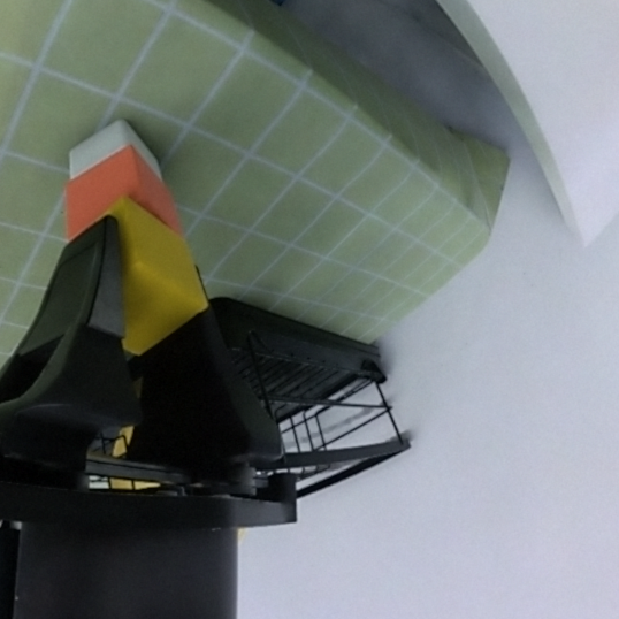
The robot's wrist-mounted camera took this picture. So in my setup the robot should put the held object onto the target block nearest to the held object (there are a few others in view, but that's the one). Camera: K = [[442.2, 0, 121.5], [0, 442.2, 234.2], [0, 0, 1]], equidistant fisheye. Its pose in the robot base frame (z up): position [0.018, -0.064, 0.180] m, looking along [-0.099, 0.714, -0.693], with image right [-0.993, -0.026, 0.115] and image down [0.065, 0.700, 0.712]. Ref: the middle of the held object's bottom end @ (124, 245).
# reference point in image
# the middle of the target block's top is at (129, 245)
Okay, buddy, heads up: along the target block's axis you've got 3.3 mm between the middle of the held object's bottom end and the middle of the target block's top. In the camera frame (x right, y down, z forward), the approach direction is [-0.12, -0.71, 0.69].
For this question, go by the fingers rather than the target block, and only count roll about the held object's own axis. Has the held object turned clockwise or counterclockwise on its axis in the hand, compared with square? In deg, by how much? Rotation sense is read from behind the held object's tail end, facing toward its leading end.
clockwise, 4.8 deg
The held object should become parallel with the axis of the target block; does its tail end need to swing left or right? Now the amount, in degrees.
left, 1.4 deg
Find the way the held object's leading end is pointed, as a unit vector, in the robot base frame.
[0.01, 0.11, -0.99]
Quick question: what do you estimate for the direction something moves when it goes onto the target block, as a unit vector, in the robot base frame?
[0.00, 0.00, -1.00]
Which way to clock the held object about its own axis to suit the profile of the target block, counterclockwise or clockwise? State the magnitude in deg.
clockwise, 12.0 deg
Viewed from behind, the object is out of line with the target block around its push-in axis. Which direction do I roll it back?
Clockwise
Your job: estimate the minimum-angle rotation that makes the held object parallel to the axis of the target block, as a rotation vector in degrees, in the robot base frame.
[-6, 1, 0]
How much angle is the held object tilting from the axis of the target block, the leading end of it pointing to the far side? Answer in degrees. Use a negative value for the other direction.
5.9
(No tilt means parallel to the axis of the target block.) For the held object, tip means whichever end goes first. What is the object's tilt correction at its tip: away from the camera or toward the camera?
The tip needs 5.9° toward the camera.
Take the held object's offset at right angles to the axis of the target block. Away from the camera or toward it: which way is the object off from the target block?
toward
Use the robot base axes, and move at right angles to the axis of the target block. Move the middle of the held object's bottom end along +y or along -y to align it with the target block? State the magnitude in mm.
+y, 3.6 mm
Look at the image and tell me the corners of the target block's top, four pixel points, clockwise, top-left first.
(65, 241), (144, 197), (188, 248), (116, 284)
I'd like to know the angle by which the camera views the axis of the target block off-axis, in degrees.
47.6 deg
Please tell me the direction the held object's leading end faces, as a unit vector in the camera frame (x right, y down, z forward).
[-0.13, -0.63, 0.76]
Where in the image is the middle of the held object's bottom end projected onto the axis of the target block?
(130, 251)
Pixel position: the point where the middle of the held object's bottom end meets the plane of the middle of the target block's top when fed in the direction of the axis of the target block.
(123, 239)
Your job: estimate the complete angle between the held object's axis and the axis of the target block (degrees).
6.1 deg
